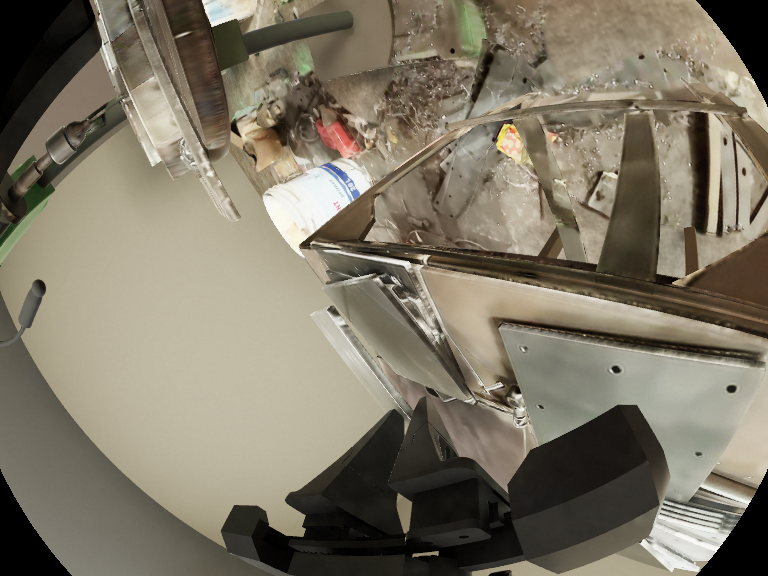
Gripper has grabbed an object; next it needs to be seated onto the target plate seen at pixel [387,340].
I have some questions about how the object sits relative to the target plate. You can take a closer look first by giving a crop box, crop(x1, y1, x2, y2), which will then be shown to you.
crop(210, 196, 590, 576)
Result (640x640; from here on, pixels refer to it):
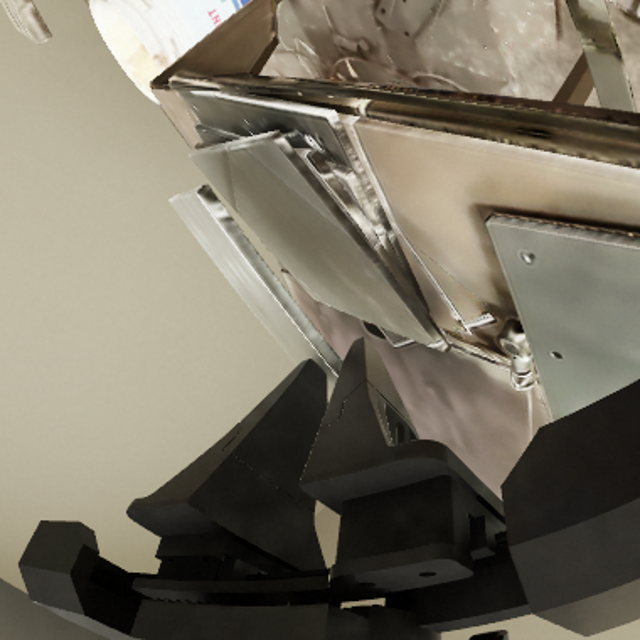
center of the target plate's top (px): (298, 243)
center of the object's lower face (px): (276, 311)
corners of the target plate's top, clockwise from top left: (186, 154), (272, 134), (444, 353), (312, 300)
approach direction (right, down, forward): [0.67, -0.64, 0.37]
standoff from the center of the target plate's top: 37 mm
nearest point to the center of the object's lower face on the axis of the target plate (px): (247, 296)
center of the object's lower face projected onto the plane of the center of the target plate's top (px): (333, 250)
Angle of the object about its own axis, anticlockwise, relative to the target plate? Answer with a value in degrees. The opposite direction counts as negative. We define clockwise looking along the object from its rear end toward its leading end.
7.4
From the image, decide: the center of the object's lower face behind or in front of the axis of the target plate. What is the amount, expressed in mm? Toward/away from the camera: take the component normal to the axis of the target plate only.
Unclear from this view: probably between 40 mm in front and 26 mm in front. A closer look or another angle would help.
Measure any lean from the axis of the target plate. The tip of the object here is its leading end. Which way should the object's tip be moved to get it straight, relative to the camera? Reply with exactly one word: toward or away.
away
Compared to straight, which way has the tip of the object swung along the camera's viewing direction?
Toward the camera
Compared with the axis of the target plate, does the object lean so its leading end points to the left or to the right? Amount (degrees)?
right, 6.8 degrees
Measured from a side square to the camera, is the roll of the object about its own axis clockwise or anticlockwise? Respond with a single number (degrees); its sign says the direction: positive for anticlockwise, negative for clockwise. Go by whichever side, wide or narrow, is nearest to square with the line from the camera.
-19.0
